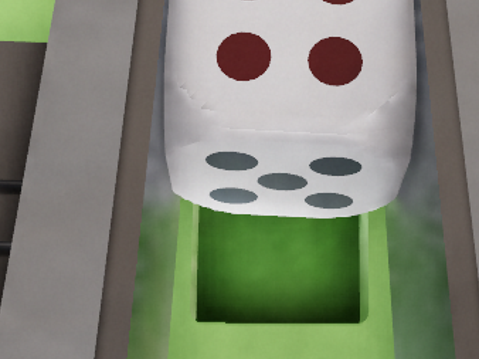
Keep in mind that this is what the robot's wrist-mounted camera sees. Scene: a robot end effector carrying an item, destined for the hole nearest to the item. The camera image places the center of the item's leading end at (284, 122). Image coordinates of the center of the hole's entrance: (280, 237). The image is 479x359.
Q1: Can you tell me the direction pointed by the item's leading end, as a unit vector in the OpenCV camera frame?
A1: [-0.03, 0.38, 0.92]
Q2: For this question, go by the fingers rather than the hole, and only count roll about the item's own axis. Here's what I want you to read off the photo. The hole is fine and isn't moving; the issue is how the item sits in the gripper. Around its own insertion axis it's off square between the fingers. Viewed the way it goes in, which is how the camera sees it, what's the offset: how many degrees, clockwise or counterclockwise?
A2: 2 degrees clockwise
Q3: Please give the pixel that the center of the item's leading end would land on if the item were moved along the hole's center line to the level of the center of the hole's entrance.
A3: (279, 189)
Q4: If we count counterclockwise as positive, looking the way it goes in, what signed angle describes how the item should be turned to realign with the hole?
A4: 2°
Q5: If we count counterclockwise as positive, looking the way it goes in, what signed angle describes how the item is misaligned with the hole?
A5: -2°
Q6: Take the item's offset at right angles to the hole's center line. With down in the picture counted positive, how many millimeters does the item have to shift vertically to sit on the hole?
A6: 5 mm
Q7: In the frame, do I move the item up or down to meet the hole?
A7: down
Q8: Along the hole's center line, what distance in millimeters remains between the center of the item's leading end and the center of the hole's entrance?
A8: Unclear when looking along the axis: probably 17 to 29 mm. A look from the side would settle it.
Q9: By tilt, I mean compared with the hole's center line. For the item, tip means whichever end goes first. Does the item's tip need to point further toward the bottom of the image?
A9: No
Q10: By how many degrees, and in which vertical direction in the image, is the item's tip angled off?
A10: 8° down
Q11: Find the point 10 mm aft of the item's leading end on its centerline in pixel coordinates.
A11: (288, 64)
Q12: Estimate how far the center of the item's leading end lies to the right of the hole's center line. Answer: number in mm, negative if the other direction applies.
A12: 0
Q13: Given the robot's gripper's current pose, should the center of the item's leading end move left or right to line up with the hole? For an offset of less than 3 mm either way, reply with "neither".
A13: neither
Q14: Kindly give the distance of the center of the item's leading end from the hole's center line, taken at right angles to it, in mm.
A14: 5
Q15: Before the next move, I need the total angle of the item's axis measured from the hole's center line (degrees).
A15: 8
